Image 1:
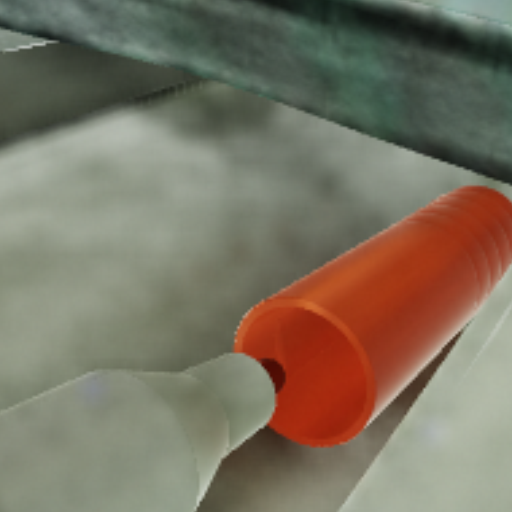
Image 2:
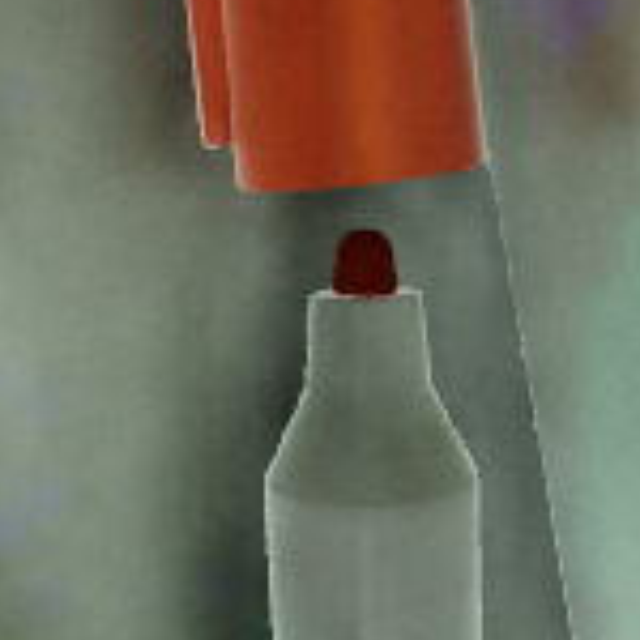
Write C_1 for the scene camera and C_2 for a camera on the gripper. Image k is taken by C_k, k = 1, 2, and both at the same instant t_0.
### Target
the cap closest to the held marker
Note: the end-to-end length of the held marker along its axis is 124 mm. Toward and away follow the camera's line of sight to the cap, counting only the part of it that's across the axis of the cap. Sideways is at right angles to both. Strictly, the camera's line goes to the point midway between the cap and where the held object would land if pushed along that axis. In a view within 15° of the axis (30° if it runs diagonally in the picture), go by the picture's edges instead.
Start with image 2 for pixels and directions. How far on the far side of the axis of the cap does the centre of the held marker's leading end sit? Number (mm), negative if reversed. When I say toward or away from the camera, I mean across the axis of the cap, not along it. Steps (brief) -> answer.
Image 2: leading end at x=364, y=229, cap at x=362, y=173
Image 1: leading end at x=277, y=371, cap at x=302, y=373
Let g be the gap along the axis, d the offset away from image 2's camera, and s the offset to the right in image 2
s ≈ -0.3 mm
In image 2 it looks 3.5 mm out along the axis: 1.0 g - 0.09 d = 3.5
In image 1 it looks -1.6 mm across the axis (down is positive): 0.72 d + 0.69 s = -1.6
Solving: g = 3.3 mm, d = -1.9 mm
Answer: -1.9

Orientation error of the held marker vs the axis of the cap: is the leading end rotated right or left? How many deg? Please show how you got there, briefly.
Leading end at x=364, y=229
20 mm back along its center line: x=372, y=535
If it were straight, that would be at x=396, y=527
The difference has a component of 24.0 px left
At about 15.21 px/mm, that's 24.0 / 15.21 = 1.6 mm
Its tail end leans asin(1.6 / 20) = 5° that way, so its leading end points right
Answer: Right, 5°

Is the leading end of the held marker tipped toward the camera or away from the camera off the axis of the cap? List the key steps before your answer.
Leading end at x=364, y=229
20 mm back along its center line: x=372, y=535
If it were straight, that would be at x=396, y=527
The difference has a component of 6.7 px toward the camera
At about 5.49 px/mm, that's 6.7 / 5.49 = 1.2 mm
Its tail end leans asin(1.2 / 20) = 3° that way, so its leading end points away from the camera
Answer: Away
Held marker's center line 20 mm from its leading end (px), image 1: x=76, y=485
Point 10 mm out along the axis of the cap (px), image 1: x=231, y=429
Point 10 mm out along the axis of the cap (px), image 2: x=378, y=325
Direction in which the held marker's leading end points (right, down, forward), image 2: [-0.02, -0.99, -0.11]
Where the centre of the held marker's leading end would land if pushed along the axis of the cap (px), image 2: x=358, y=176
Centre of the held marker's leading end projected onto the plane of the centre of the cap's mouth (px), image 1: x=299, y=354
